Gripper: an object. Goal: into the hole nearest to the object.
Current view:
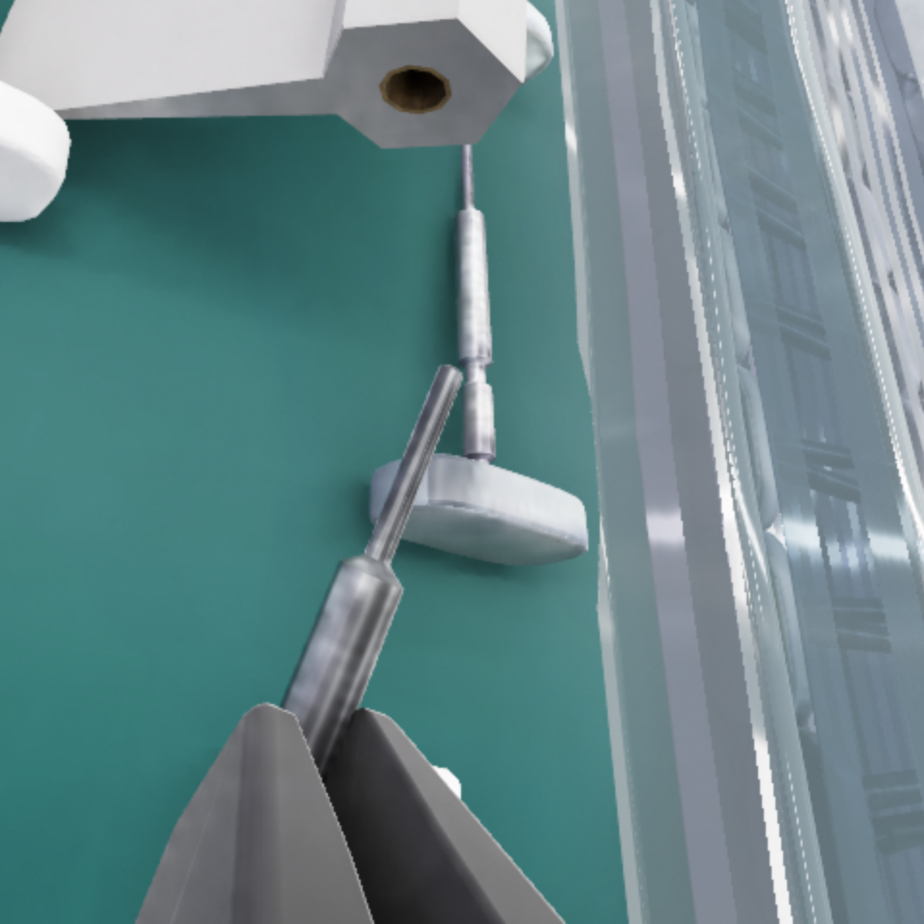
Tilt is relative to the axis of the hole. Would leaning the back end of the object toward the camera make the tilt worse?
No
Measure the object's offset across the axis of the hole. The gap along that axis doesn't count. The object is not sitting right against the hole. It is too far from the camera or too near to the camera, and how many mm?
Too near to the camera, by 1.5 mm.
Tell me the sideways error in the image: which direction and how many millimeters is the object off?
Right, 6.1 mm
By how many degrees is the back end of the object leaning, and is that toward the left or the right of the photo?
17°, toward the left.
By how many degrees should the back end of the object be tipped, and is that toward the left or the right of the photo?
17°, toward the right.
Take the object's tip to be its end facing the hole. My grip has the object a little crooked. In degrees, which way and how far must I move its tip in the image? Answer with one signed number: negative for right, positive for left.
17°
